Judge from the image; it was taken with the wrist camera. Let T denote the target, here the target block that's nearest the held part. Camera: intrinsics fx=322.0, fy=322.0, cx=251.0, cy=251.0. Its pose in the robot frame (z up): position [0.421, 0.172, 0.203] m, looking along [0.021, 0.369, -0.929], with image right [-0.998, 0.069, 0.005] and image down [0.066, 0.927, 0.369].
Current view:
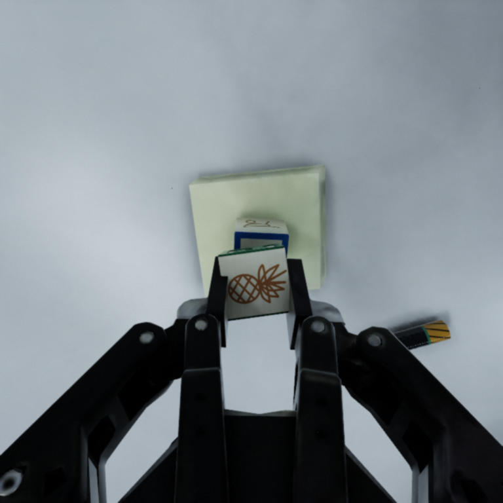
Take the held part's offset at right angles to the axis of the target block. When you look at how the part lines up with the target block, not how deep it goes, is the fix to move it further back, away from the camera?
No
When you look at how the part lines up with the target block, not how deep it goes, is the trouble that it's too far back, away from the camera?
Yes
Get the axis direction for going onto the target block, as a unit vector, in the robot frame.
[0.00, 0.00, -1.00]
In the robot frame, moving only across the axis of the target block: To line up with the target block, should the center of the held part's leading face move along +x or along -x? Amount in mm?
-x, 3.3 mm
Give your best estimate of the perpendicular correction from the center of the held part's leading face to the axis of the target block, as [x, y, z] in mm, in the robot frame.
[-3.3, -4.9, 0.0]
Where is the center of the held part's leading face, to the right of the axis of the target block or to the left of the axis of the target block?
left
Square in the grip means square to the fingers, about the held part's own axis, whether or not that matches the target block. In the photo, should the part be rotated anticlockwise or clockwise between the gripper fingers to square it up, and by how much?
It should be rotated 9.1° clockwise between the fingers.
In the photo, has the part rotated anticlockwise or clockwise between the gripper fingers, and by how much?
It has rotated 9.1° anticlockwise between the fingers.
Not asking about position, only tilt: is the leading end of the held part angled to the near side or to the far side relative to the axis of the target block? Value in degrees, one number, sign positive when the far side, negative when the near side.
18.1
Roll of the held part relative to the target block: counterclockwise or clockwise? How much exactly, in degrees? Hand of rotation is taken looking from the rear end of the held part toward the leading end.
counterclockwise, 10.5°
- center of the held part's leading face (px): (255, 274)
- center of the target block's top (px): (260, 258)
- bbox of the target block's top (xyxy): [233, 231, 289, 283]
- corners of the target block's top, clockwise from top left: (234, 231), (289, 233), (284, 283), (233, 281)
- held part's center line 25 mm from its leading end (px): (255, 282)
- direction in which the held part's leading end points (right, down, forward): [0.00, -0.06, 1.00]
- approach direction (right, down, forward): [0.00, -0.37, 0.93]
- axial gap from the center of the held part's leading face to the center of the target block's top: 10.3 mm
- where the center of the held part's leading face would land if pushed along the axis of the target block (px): (255, 266)
